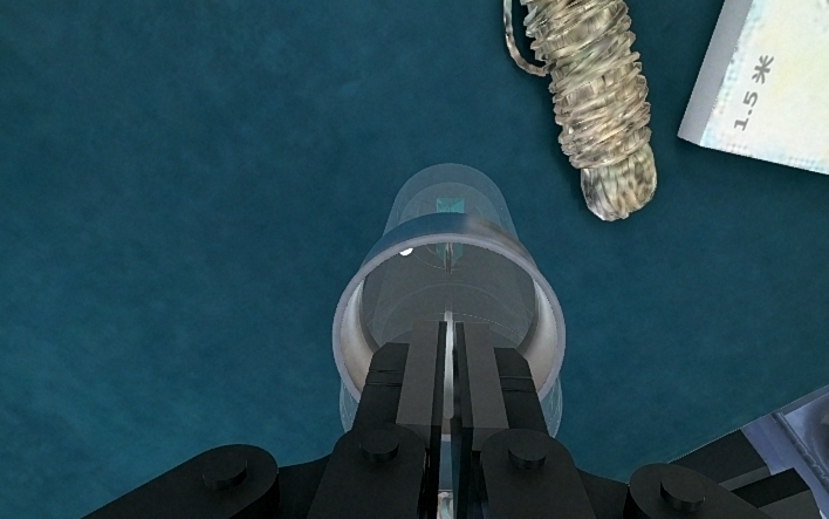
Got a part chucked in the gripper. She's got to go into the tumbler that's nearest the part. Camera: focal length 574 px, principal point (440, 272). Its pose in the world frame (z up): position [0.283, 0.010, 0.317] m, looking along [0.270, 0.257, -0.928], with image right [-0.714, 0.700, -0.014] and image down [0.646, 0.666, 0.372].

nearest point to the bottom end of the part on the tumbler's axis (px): (450, 415)
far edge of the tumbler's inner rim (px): (450, 490)
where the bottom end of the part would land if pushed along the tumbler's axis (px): (448, 301)
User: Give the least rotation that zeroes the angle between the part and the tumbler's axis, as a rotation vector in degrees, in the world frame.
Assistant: [0, 0, 0]
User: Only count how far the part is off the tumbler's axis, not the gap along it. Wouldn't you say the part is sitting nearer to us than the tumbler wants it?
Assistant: Yes
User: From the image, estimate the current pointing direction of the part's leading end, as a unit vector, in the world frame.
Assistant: [0.00, 0.00, -1.00]
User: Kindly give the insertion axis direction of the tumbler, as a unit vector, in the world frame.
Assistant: [0.00, 0.00, -1.00]
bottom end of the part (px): (448, 303)
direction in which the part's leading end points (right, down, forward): [0.01, -0.37, 0.93]
